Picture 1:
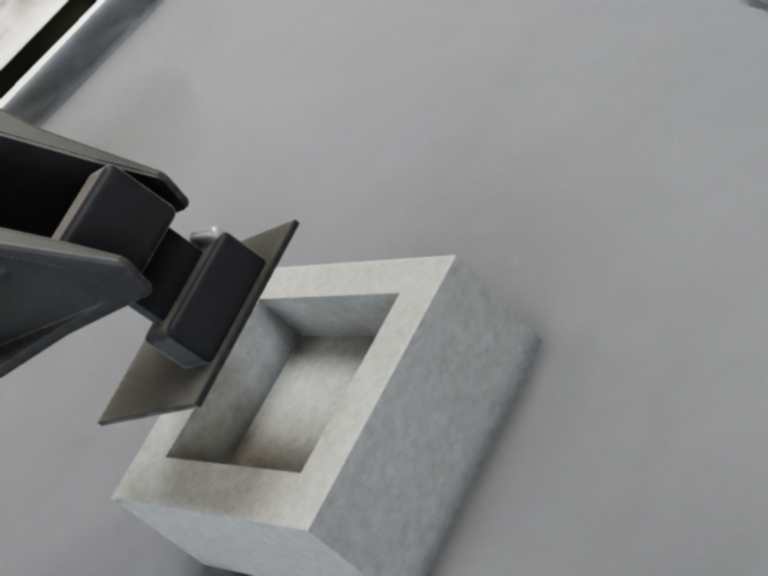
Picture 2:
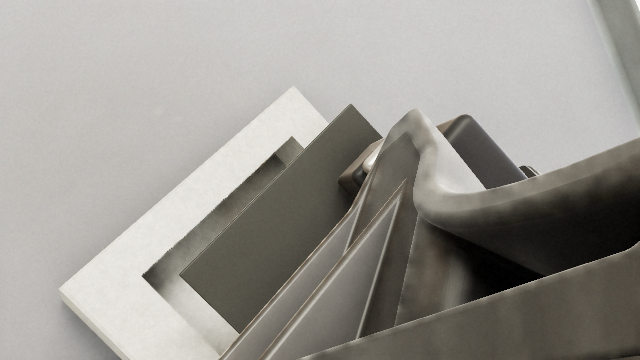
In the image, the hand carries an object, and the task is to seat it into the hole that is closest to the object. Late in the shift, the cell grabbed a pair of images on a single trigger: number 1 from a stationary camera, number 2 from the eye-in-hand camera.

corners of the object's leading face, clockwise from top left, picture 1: (194, 264), (300, 222), (201, 407), (102, 426)
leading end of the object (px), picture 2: (340, 256)
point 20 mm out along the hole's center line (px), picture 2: (305, 256)
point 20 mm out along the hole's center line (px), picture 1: (232, 339)
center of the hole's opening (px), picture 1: (278, 378)
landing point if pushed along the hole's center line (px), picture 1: (274, 393)
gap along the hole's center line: 33.2 mm
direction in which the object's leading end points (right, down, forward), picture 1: [0.75, 0.55, 0.37]
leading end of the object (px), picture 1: (197, 328)
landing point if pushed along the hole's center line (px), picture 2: (300, 270)
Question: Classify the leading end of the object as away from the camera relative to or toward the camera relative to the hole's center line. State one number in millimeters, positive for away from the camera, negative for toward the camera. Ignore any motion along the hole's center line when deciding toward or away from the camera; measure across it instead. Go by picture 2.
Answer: 4.6
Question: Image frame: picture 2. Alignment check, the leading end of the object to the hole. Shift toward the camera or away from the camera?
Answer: toward
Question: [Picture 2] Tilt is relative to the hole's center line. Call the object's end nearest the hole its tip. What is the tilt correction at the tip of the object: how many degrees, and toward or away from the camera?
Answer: 7.9° toward the camera
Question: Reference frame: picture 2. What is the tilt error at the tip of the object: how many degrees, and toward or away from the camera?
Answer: 7.9° away from the camera
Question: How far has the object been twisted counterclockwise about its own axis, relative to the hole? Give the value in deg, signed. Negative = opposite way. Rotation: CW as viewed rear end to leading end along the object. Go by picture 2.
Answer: 1.5
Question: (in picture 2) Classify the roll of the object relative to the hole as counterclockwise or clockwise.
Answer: counterclockwise
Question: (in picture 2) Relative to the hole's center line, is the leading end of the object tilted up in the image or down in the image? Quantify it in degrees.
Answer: 6.0° up
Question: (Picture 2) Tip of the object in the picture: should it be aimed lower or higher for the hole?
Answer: lower
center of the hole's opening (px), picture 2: (285, 264)
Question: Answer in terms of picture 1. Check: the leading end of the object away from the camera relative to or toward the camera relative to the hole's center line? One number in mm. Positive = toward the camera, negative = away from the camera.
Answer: 4.3
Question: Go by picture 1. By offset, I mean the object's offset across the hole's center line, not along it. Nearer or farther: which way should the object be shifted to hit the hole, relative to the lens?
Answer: Farther
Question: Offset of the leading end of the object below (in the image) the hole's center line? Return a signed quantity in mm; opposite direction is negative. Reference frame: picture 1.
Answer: 4.2
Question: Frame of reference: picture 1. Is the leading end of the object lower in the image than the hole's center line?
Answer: yes
